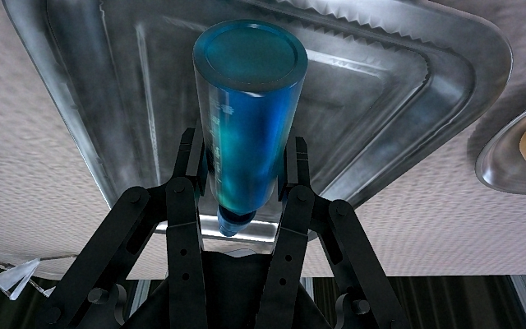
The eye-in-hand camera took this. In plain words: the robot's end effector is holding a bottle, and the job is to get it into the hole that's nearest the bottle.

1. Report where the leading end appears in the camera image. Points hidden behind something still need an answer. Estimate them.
(241, 200)
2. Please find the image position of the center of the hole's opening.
(238, 206)
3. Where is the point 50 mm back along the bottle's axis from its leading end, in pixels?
(243, 163)
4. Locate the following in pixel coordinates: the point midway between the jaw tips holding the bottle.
(245, 139)
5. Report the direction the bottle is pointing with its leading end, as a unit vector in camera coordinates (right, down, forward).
[-0.09, 0.52, 0.85]
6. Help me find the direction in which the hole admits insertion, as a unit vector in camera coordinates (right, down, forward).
[-0.24, 0.51, 0.82]
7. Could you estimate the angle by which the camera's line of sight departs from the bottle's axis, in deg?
24 degrees
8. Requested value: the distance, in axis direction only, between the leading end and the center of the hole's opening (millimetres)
12.0 mm
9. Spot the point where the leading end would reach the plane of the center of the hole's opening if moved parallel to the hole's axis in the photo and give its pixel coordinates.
(238, 206)
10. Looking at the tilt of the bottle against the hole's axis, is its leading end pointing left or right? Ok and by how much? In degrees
right, 8 degrees
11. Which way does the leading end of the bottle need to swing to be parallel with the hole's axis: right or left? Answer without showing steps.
left
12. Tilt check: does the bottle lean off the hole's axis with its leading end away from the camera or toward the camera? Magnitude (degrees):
away, 3 degrees
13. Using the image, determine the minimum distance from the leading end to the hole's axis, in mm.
0.3 mm
